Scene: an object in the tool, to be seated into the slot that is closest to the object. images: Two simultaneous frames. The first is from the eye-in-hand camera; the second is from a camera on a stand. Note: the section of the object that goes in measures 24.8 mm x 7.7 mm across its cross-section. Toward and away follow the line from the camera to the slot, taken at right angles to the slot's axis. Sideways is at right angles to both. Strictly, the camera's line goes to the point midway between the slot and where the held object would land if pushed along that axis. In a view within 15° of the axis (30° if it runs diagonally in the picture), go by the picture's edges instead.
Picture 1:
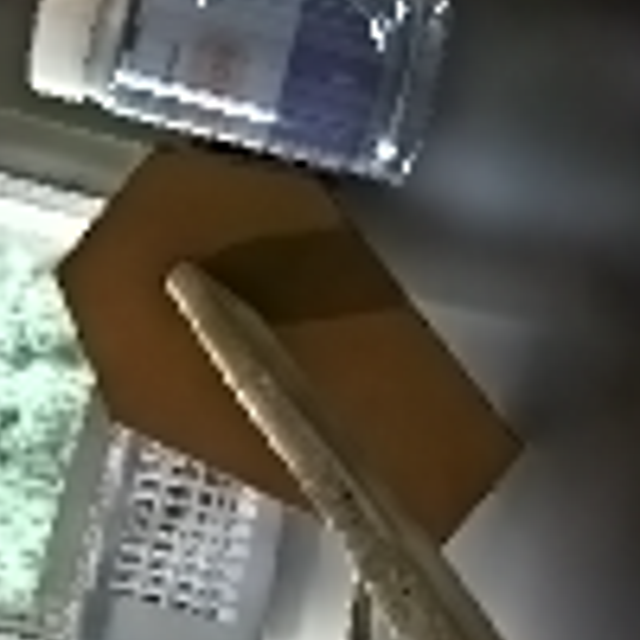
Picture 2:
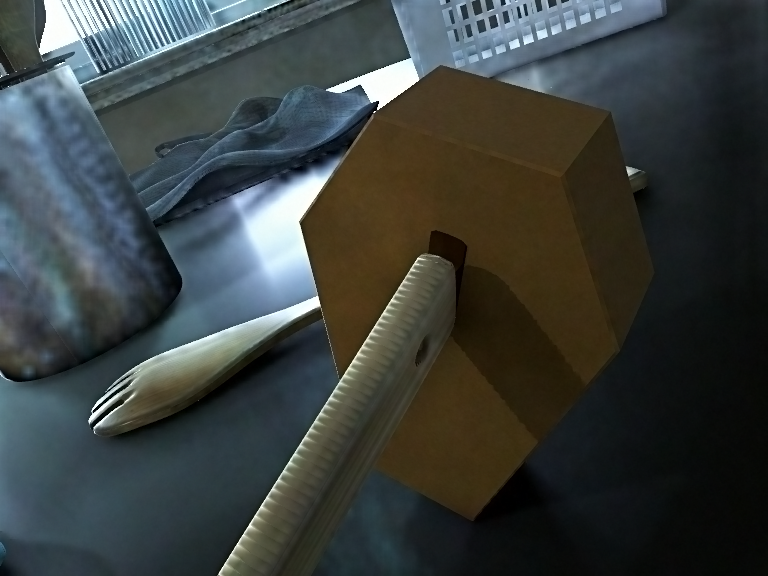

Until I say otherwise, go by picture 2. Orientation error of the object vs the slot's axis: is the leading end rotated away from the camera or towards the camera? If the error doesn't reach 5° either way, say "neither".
Towards
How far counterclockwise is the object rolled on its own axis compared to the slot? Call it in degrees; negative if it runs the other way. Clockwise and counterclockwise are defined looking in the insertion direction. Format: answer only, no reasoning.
+1
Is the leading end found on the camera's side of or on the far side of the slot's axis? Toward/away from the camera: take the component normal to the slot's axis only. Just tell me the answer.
Camera's side
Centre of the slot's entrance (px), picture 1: (212, 300)
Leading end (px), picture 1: (210, 294)
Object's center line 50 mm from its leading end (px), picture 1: (252, 366)
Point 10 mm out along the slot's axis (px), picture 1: (211, 307)
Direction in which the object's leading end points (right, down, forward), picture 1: [-0.33, -0.14, 0.94]
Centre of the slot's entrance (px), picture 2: (442, 281)
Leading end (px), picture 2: (443, 284)
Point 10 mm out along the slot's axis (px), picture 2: (421, 307)
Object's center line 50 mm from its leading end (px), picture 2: (314, 485)
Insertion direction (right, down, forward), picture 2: [0.51, -0.55, 0.67]
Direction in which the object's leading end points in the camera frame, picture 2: [0.50, -0.72, 0.48]
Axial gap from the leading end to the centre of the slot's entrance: 2.6 mm
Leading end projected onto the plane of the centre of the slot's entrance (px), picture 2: (448, 278)
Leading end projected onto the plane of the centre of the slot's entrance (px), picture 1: (210, 293)
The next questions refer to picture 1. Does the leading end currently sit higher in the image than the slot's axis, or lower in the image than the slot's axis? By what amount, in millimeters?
Higher, 1.8 mm
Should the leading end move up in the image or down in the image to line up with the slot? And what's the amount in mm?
Down, 1.8 mm
